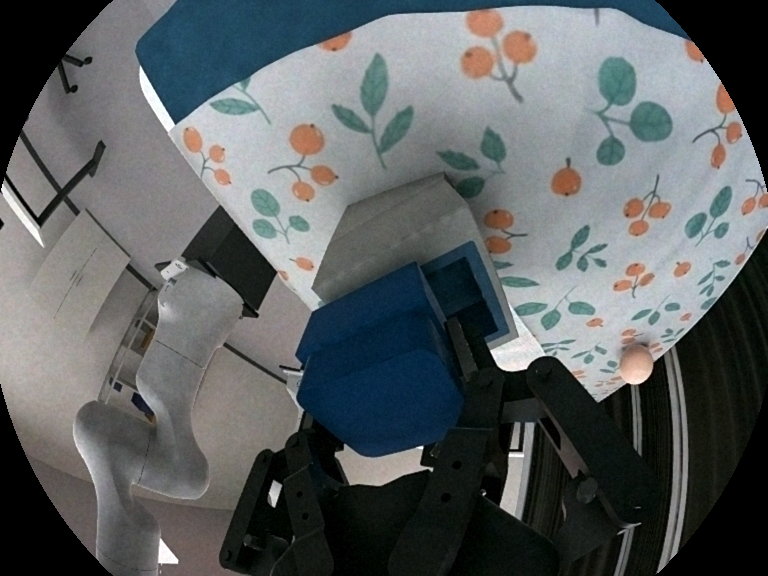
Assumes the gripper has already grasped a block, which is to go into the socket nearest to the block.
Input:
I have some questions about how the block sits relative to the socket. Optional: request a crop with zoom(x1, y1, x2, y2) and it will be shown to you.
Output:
zoom(170, 170, 560, 560)
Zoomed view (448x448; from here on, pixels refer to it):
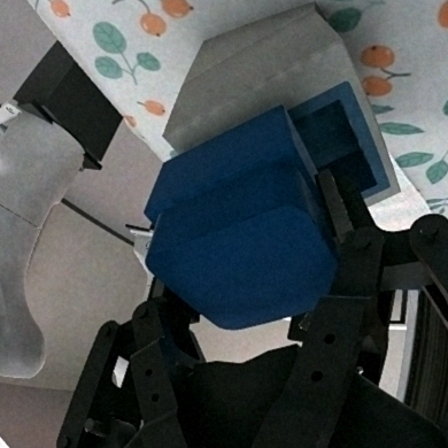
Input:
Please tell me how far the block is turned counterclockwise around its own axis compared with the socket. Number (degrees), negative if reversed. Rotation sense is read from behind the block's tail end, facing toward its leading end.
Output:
-3
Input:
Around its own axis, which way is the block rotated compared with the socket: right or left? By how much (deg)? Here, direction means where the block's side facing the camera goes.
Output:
Right, 3°
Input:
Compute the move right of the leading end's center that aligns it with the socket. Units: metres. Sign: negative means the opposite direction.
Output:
+0.028
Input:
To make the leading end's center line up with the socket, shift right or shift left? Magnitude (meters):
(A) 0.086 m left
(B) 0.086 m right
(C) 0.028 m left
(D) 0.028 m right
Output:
D
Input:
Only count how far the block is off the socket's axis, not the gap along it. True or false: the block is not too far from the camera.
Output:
True
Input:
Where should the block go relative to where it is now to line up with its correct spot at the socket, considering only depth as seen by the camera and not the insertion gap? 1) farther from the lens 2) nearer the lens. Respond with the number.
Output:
1
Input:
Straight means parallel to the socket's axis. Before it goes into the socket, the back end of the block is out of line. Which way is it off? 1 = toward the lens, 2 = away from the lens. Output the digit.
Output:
1
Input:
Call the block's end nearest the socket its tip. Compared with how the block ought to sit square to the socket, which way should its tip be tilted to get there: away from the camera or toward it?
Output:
Toward it
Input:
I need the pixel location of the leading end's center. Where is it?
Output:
x=251, y=184
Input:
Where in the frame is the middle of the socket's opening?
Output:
x=306, y=172
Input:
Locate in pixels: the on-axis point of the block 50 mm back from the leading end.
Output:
x=253, y=265
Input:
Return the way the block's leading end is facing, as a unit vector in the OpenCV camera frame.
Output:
[0.00, -0.46, 0.89]
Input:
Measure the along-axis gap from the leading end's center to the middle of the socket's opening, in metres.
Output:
0.011 m
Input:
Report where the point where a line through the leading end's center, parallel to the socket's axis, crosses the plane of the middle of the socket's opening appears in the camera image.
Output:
x=251, y=170
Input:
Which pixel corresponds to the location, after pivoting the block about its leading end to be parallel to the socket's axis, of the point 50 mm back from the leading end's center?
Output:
x=253, y=274
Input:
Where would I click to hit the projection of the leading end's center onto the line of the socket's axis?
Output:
x=309, y=186
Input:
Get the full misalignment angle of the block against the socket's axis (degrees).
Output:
7°
